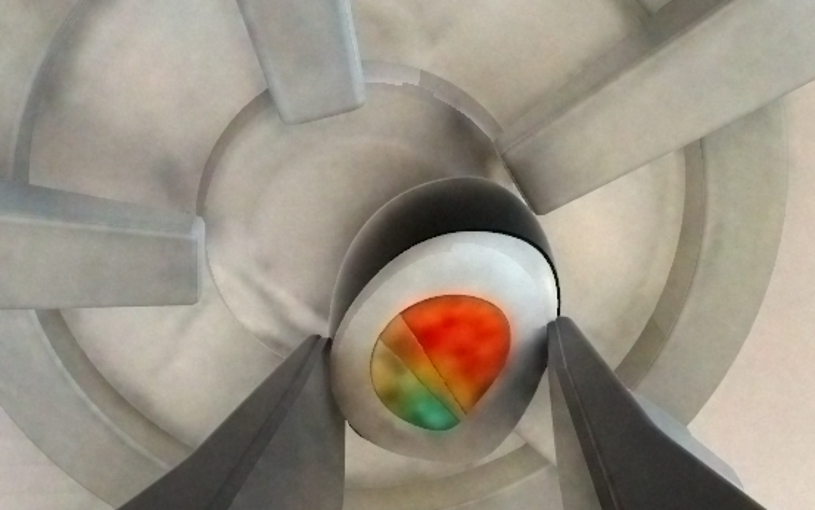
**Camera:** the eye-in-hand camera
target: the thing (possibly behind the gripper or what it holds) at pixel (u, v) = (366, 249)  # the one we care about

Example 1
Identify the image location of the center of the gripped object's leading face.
[441, 291]

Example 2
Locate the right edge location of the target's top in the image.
[486, 231]

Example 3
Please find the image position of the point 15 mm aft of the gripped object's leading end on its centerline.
[448, 332]

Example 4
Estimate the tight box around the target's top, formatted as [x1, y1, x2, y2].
[246, 133, 485, 355]

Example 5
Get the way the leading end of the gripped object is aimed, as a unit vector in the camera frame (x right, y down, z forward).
[-0.03, -0.36, 0.93]

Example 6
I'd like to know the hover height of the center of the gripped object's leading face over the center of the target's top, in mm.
13.2

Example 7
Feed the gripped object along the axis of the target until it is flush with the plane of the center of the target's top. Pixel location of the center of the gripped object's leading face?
[433, 254]

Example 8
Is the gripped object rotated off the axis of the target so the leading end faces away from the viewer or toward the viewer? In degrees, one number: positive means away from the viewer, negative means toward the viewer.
5.2

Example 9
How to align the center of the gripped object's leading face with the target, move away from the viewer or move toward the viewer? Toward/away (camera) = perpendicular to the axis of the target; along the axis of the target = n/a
toward

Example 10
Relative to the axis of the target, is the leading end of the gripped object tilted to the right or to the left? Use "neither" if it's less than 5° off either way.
neither
